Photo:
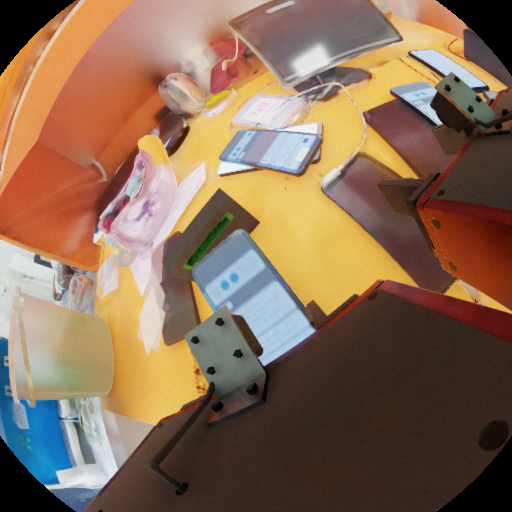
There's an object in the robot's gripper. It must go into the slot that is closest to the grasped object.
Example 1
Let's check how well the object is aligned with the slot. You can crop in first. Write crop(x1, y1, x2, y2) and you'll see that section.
crop(120, 150, 340, 370)
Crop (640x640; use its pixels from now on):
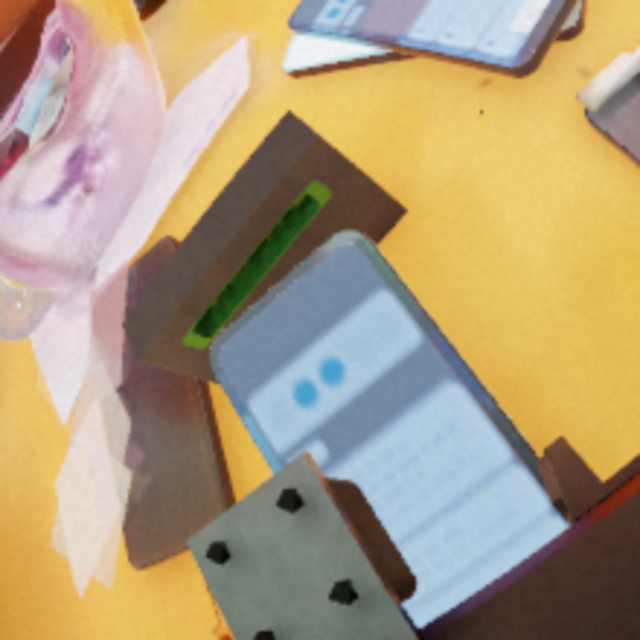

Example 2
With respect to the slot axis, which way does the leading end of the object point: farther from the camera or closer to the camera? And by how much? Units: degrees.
Closer, 14 deg

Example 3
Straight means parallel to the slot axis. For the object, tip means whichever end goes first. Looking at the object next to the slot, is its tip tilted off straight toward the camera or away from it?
Its tip is tilted off toward the camera.

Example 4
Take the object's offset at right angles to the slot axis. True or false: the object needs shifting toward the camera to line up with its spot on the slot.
False

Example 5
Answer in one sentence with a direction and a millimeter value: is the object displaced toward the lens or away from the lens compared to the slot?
It is displaced 16.3 mm toward the lens.

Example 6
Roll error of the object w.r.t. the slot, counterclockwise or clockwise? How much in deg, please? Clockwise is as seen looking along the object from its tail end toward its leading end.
Clockwise, 6 deg

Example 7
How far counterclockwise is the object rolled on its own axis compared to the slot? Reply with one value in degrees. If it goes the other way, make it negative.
-6

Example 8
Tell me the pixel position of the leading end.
(278, 288)

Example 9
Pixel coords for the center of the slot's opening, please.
(254, 268)

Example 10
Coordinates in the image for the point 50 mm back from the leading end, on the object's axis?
(361, 410)

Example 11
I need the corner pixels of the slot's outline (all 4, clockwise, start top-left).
(304, 191), (322, 204), (210, 339), (190, 332)

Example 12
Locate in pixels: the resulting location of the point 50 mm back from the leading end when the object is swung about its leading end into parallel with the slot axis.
(358, 393)

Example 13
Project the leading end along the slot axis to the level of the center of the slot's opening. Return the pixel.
(242, 238)
